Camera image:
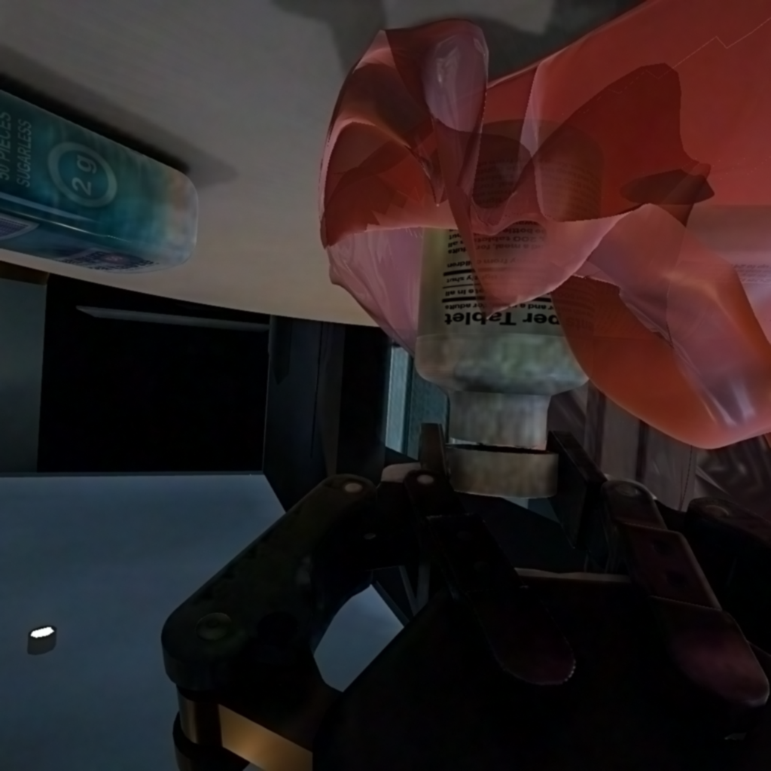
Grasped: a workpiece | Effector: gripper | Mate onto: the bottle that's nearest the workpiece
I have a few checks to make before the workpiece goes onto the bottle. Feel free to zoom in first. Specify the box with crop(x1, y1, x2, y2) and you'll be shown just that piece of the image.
crop(390, 360, 600, 570)
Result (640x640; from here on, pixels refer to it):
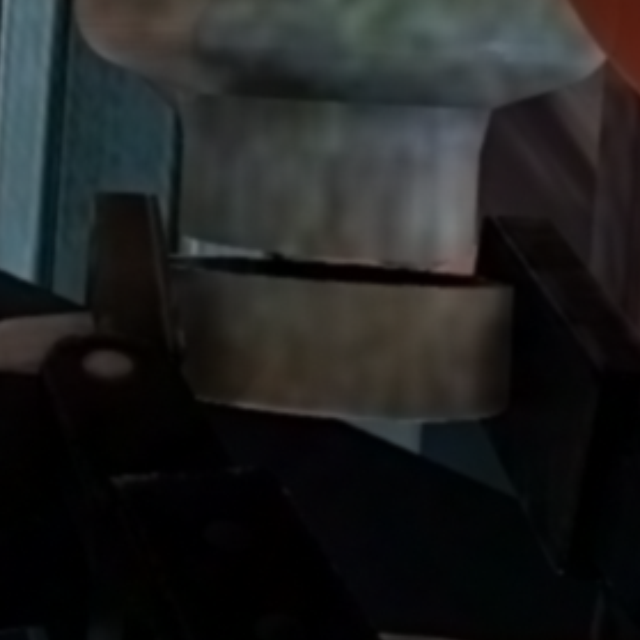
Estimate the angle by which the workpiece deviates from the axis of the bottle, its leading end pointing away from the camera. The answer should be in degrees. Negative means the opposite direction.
4
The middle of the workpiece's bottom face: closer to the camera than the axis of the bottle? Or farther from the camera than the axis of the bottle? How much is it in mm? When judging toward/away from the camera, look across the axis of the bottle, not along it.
Unclear from this view: somewhere between 1.0 mm farther and 11.0 mm farther. I'd look again from closer, or from another side.
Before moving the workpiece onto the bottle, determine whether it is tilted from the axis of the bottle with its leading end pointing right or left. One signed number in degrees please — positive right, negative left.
-1
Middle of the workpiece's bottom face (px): [322, 270]
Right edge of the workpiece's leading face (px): [512, 283]
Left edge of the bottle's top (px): [177, 229]
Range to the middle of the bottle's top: 16.3 cm
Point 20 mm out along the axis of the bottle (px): [312, 426]
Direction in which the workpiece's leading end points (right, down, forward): [0.06, -1.00, 0.06]
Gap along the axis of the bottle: 3.4 mm
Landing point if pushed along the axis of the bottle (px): [324, 238]
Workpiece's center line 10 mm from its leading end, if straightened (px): [317, 361]
